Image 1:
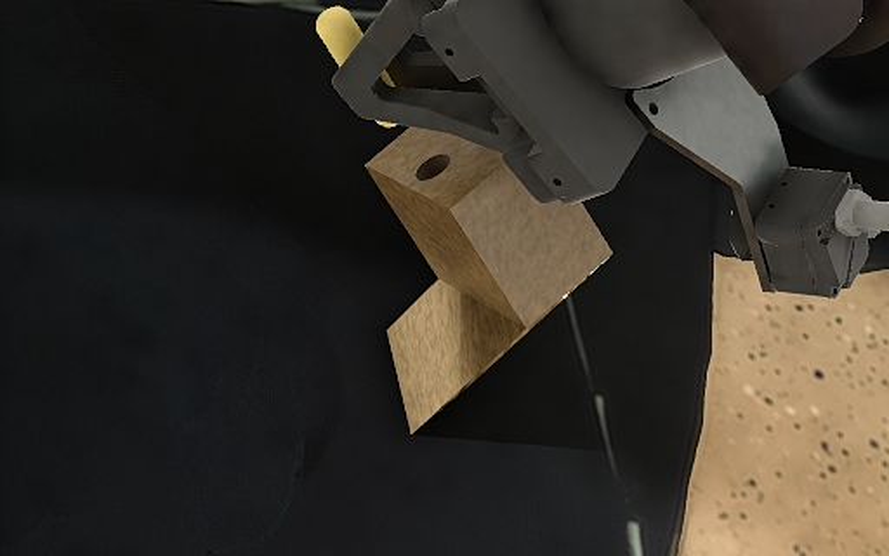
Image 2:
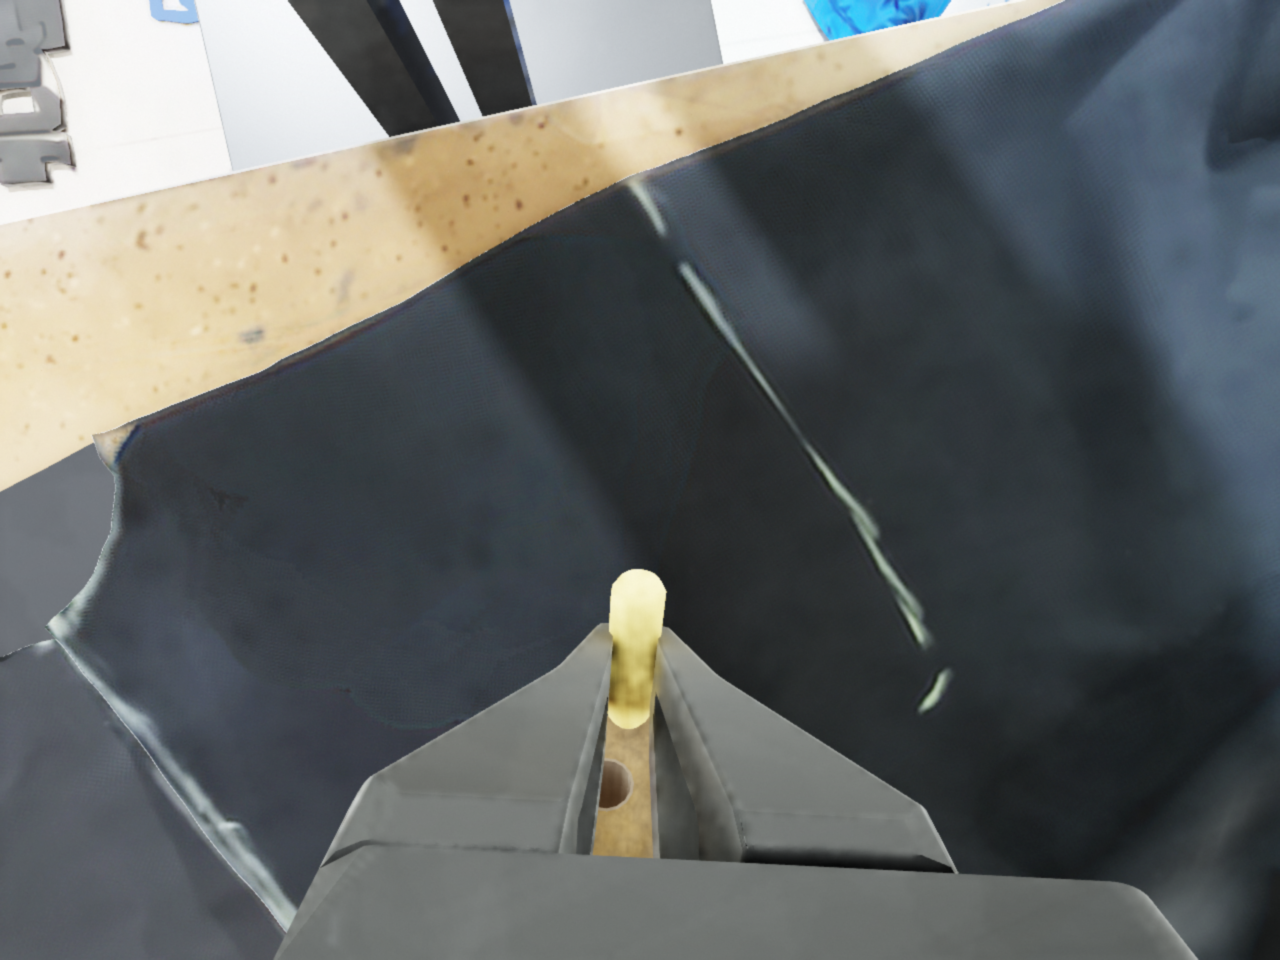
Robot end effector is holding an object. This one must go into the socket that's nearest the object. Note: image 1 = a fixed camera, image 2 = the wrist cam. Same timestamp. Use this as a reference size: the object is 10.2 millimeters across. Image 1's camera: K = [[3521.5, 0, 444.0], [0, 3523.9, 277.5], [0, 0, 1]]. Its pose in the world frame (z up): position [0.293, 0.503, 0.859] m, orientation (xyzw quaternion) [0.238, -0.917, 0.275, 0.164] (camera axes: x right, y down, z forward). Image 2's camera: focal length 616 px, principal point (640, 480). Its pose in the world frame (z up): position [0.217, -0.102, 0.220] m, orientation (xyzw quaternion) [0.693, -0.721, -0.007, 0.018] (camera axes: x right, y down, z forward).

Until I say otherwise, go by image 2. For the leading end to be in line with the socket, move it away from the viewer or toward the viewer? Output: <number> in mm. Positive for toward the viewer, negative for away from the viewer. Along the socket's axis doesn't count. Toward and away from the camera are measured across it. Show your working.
Image 2: leading end at (627, 716), socket at (605, 783)
Image 1: leading end at (396, 121), socket at (432, 167)
Let g be the gap along the axis, d the offset away from image 2's camera, and s the offset to the right in image 2
s ≈ 4.1 mm
In image 2 it looks 13.2 mm out along the axis: 0.53 g + 0.85 d - 0.02 s = 13.2
In image 1 it looks 16.4 mm out along the axis: 0.88 g + 0.34 d + 0.33 s = 16.4
Solving: g = 14.6 mm, d = 6.5 mm
Answer: 6.5
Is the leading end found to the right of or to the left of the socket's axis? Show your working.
Leading end at (627, 716), socket at (605, 783)
Gap along the axis ≈ 14.6 mm
Pushed straight in, it lands at (625, 757)
Its miss has a component of 18.0 px to the right
Scale that way ≈ 4.42 px/mm
Offset = 18.0 / 4.42 = 4.1 mm
Answer: Right
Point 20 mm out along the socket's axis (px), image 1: (398, 113)
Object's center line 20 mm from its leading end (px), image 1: (361, 66)
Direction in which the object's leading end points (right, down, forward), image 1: [0.48, 0.73, 0.49]
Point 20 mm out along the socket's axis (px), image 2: (608, 726)
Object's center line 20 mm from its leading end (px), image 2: (633, 652)
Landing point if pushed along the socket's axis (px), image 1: (421, 159)
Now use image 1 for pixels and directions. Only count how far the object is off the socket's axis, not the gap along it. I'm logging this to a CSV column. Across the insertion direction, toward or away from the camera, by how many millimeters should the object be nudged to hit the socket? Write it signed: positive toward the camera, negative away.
7.5
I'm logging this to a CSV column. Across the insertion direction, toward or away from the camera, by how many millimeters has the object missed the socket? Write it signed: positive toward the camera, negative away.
-7.5
